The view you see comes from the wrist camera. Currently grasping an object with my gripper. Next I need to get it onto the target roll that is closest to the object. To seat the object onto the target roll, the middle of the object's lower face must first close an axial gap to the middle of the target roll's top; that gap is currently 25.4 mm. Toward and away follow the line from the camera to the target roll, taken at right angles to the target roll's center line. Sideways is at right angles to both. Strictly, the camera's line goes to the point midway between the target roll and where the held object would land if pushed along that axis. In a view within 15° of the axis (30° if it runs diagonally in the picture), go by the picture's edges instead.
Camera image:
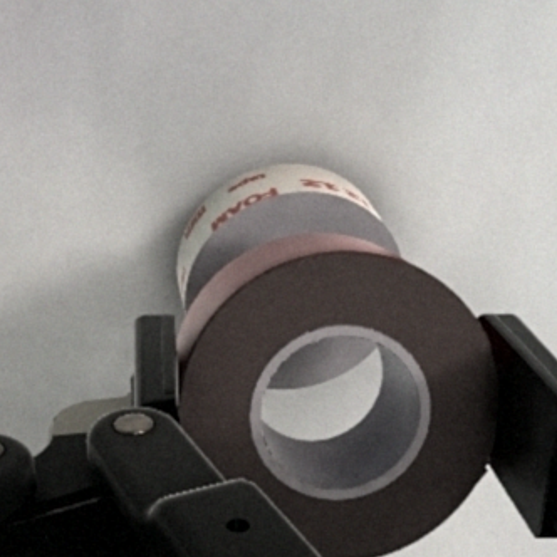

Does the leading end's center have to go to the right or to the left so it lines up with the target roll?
right
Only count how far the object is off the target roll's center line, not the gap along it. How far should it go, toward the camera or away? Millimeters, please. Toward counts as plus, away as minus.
+2.6 mm
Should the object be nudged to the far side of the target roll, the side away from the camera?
No
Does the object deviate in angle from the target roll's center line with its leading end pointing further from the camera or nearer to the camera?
further
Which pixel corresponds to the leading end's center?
(315, 375)
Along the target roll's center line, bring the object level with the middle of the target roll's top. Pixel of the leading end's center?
(288, 310)
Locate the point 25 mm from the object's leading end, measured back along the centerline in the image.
(341, 413)
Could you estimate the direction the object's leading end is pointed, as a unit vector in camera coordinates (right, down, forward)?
[-0.03, -0.21, 0.98]
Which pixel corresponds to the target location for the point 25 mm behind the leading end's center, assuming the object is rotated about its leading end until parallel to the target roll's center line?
(348, 455)
